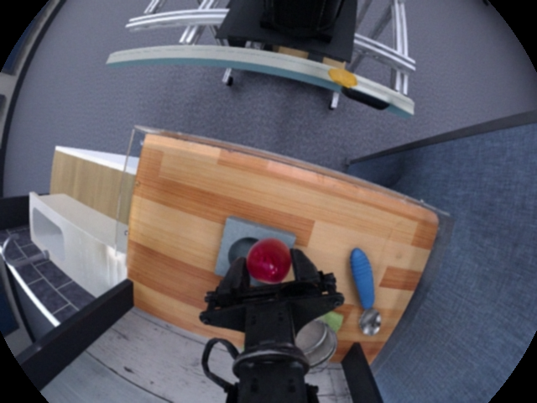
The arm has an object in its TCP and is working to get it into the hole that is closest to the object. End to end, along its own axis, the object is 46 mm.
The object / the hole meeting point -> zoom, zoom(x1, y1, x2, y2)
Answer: zoom(220, 200, 350, 330)
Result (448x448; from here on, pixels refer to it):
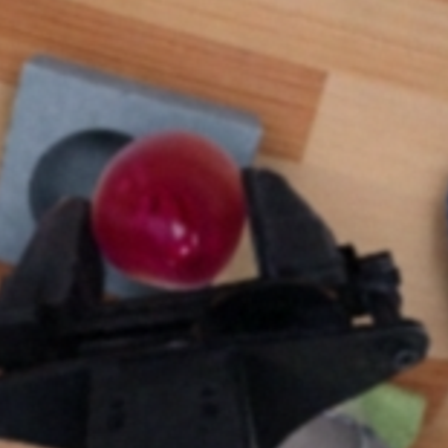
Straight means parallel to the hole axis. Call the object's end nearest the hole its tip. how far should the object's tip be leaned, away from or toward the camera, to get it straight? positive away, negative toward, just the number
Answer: -6°
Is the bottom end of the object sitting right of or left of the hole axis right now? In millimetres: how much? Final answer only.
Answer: Right, 20 mm
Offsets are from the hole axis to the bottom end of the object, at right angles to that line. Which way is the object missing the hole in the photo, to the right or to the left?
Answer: It's missing it to the right.
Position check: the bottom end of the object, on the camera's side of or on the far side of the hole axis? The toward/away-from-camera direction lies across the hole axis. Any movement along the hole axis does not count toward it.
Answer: Camera's side
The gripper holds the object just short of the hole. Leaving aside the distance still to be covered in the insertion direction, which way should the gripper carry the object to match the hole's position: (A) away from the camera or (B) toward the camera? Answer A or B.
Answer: A
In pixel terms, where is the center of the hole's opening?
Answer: (100,199)
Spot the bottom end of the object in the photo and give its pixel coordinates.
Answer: (171,202)
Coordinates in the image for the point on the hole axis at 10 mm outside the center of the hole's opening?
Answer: (95,211)
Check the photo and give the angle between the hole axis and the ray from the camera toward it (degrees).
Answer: 22°
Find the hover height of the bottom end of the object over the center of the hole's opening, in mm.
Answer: 6 mm
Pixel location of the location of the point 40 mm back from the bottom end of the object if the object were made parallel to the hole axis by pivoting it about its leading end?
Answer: (164,263)
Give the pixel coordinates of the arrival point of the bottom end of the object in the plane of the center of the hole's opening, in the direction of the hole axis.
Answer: (172,195)
